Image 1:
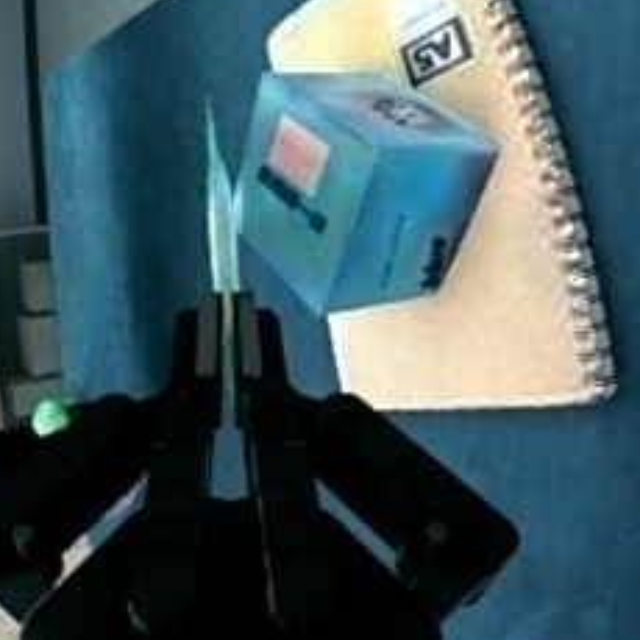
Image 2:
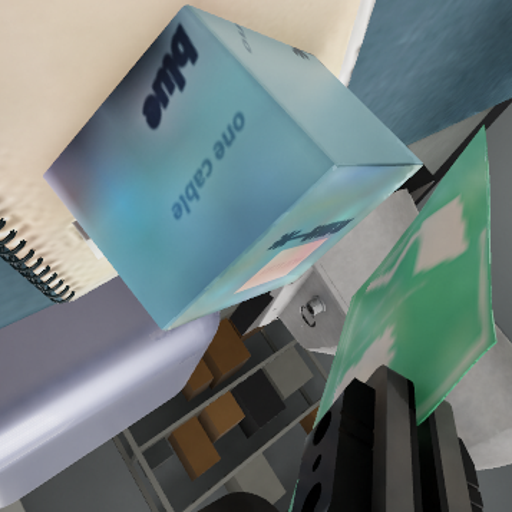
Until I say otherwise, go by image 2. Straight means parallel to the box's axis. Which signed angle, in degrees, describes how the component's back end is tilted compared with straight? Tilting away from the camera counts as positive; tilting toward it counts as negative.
+16°

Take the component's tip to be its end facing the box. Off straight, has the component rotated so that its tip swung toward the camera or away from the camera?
Toward the camera

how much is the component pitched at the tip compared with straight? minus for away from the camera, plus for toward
+16°

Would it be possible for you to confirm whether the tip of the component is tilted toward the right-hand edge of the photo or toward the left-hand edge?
It is tilted toward the left-hand edge.

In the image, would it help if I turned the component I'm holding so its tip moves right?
Yes

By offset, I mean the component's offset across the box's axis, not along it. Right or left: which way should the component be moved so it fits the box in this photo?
left

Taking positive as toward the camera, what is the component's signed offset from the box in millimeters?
+16.4 mm

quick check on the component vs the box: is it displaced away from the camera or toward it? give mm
toward the camera, 16.4 mm
